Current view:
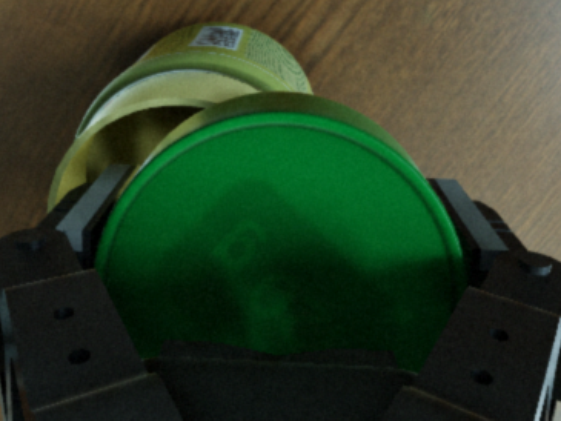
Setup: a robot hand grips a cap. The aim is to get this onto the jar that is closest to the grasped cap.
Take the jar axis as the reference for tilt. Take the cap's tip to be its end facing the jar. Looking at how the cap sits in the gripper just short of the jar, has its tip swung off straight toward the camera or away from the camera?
Its tip has swung 10° away from the camera.
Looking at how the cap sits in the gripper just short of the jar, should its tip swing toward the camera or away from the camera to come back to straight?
Its tip should swing 10° toward the camera.
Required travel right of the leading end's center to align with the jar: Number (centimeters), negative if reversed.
-2.18
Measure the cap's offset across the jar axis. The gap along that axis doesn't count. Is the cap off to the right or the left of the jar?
It's off to the right.
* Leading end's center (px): [279, 250]
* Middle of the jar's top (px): [182, 227]
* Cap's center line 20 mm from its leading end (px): [278, 293]
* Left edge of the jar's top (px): [46, 203]
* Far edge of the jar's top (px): [164, 343]
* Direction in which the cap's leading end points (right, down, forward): [0.02, -0.06, 1.00]
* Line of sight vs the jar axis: 31 degrees
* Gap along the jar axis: 0.73 cm
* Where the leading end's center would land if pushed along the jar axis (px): [279, 232]
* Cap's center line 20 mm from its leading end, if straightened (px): [277, 311]
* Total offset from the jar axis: 2.20 cm
